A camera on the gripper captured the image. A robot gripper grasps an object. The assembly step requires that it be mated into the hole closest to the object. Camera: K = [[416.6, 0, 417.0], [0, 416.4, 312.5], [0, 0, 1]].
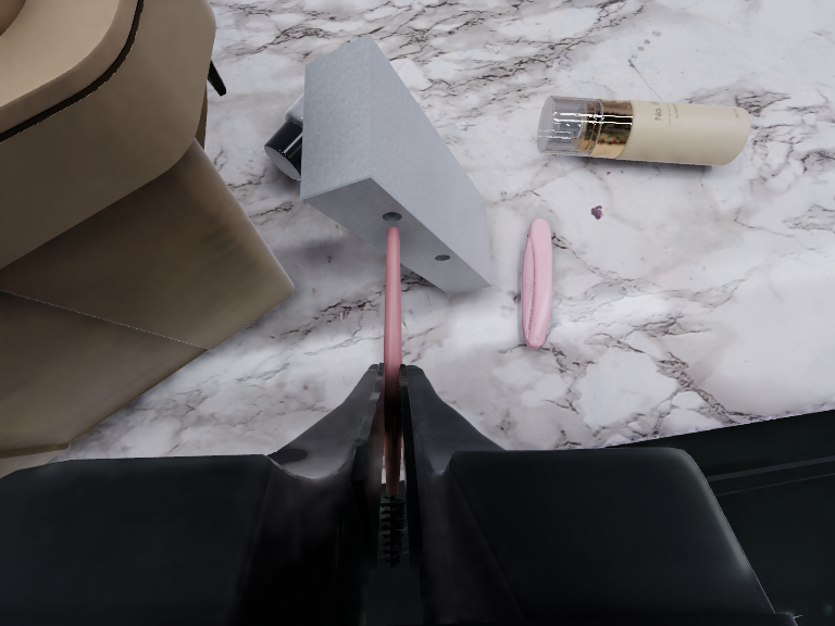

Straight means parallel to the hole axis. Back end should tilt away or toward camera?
toward
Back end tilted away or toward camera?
away
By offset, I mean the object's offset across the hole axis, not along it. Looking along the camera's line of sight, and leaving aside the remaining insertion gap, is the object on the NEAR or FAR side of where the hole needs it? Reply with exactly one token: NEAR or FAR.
FAR
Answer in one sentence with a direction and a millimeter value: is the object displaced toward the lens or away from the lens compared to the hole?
It is displaced 6.3 mm away from the lens.
